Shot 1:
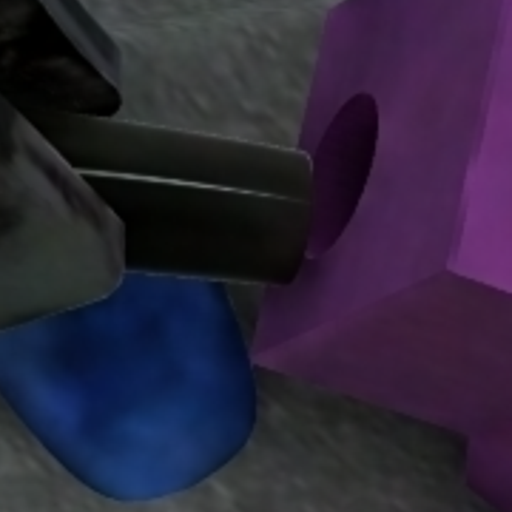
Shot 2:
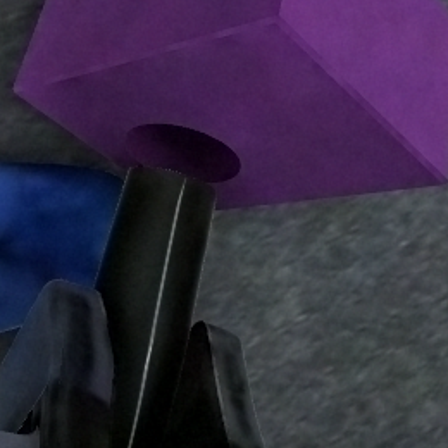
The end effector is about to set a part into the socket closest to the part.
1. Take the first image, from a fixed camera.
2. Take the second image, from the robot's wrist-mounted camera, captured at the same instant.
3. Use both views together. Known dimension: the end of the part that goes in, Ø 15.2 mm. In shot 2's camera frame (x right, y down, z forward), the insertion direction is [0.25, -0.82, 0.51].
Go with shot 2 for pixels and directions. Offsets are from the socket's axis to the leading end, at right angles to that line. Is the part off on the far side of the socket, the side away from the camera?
Yes
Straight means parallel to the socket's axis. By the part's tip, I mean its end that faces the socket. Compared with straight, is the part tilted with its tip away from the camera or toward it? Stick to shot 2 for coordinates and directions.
It's tilted with its tip toward the camera.
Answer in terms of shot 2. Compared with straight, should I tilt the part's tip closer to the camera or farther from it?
Farther from the camera.
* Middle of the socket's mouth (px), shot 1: (337, 175)
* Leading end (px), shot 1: (296, 219)
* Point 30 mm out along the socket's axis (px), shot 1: (72, 80)
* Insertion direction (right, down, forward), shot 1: [0.89, 0.30, 0.34]
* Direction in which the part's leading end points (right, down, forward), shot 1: [0.97, 0.12, 0.23]
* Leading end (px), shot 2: (173, 180)
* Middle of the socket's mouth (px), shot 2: (181, 154)
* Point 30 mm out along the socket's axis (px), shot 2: (130, 351)
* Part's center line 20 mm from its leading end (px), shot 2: (140, 309)
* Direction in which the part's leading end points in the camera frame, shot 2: [0.25, -0.91, 0.31]
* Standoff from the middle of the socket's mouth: 1.5 mm
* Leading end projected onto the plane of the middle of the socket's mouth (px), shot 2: (175, 171)
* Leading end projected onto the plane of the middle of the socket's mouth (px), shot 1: (309, 223)
